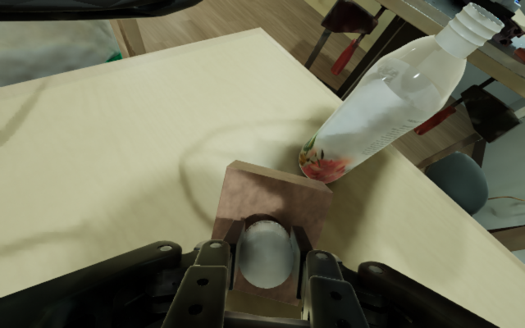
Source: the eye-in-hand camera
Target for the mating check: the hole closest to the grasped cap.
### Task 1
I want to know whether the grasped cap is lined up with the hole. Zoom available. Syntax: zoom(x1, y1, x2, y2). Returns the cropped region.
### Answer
zoom(220, 180, 330, 290)
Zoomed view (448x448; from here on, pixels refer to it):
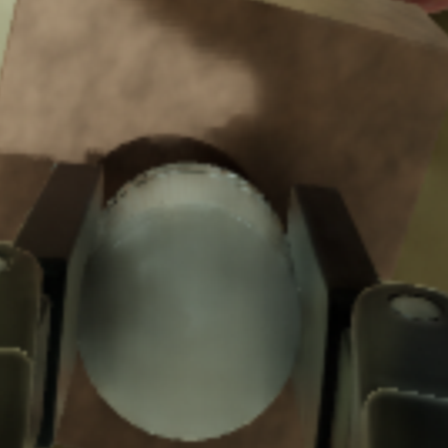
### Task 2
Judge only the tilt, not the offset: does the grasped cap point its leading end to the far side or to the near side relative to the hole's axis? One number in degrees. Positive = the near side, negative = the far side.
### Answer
-17
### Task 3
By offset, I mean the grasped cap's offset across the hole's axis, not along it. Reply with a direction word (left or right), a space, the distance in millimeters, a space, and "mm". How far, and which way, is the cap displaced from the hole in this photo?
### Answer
right 4 mm
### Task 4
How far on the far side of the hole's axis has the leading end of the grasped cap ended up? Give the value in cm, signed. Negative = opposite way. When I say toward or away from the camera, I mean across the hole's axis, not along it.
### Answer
0.0
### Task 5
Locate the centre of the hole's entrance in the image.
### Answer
(168, 225)
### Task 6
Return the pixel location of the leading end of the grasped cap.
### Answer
(188, 268)
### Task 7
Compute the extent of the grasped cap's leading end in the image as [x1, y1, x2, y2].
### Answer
[85, 162, 291, 378]
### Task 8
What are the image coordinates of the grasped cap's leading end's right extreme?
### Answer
(292, 280)
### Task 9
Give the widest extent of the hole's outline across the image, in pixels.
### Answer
193 px
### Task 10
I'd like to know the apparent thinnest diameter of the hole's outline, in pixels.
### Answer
177 px
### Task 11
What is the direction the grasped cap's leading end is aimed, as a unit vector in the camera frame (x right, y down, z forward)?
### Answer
[0.02, 0.13, 0.99]
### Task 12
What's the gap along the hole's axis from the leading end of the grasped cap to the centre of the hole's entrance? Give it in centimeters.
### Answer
1.2 cm
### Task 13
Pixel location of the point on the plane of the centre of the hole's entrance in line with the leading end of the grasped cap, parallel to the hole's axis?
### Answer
(191, 228)
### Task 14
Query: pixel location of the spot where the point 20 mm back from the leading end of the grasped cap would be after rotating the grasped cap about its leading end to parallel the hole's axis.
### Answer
(182, 354)
